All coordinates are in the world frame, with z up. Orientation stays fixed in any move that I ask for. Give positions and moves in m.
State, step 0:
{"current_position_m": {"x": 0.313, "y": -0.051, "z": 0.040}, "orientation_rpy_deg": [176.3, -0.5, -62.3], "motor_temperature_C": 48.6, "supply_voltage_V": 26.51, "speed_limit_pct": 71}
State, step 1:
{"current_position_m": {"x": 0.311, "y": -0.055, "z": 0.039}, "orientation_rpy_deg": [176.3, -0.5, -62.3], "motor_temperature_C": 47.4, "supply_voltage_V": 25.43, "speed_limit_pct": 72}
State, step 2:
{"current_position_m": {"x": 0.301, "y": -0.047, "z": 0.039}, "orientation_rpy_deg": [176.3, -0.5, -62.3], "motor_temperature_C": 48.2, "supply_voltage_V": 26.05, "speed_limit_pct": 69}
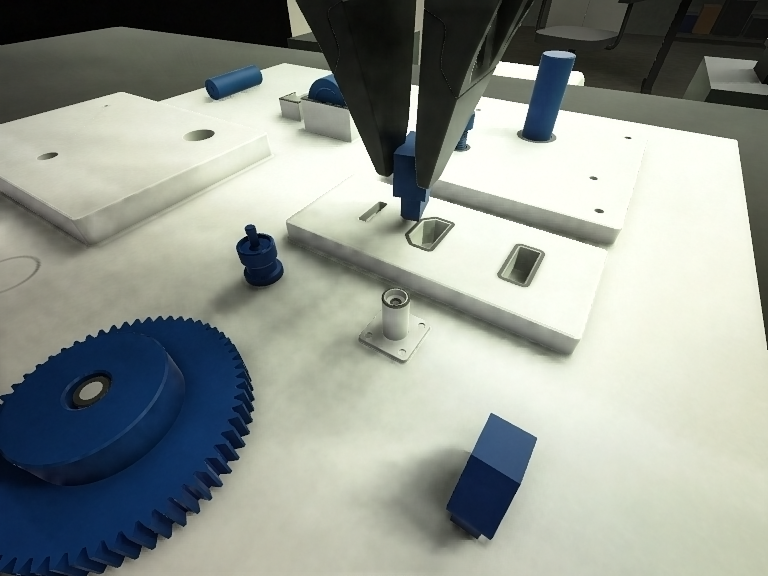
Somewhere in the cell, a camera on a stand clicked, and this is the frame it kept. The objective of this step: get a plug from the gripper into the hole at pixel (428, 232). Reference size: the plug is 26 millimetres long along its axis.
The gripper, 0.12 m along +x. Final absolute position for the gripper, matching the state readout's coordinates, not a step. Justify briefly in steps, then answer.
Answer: Now at {"x": 0.301, "y": -0.047, "z": 0.039}
Move by {"x": 0.120, "y": 0.000, "z": 0.000}
x: 0.301 + 0.120 = 0.421
y: -0.047 + 0.000 = -0.047
z: 0.039 + 0.000 = 0.039
So: {"x": 0.421, "y": -0.047, "z": 0.039}
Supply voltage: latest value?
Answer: 26.05 V
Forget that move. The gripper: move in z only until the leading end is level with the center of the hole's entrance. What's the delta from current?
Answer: {"x": 0.000, "y": 0.000, "z": -0.006}
